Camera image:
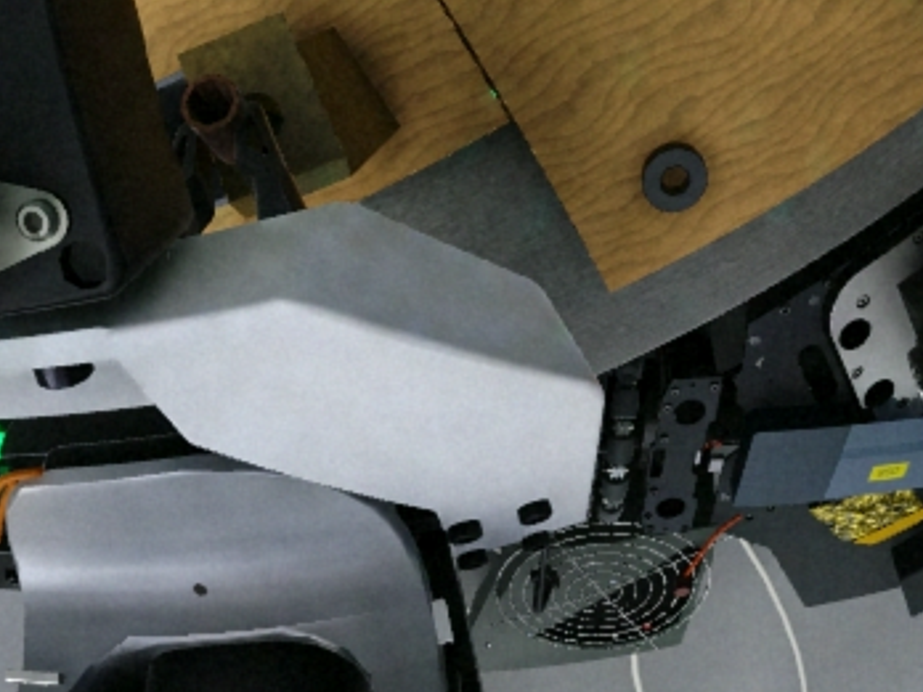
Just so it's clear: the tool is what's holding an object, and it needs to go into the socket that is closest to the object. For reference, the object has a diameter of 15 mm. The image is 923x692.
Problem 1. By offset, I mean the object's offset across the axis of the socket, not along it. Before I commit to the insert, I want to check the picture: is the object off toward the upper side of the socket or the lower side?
It's off toward the lower side in the picture.
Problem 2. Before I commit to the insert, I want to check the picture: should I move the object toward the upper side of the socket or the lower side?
Move it toward the upper side in the picture.
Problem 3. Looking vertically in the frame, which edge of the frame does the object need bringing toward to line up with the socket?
The top edge
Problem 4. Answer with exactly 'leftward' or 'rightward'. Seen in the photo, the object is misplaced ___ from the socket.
leftward
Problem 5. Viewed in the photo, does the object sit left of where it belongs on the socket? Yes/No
Yes
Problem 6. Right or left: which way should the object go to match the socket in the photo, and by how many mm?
Right, 3.9 mm
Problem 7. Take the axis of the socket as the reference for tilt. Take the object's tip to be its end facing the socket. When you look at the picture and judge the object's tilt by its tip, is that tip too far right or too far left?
The tip is too far right.
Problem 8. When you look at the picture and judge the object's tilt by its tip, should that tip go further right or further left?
The tip should go further left.
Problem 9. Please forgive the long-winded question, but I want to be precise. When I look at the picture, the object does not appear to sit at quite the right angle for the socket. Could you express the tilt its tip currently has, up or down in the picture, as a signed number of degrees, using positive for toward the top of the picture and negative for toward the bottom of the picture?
-2.4°
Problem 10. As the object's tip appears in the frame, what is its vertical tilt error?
Tip tilted down
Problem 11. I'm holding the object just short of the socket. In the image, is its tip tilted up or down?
Down
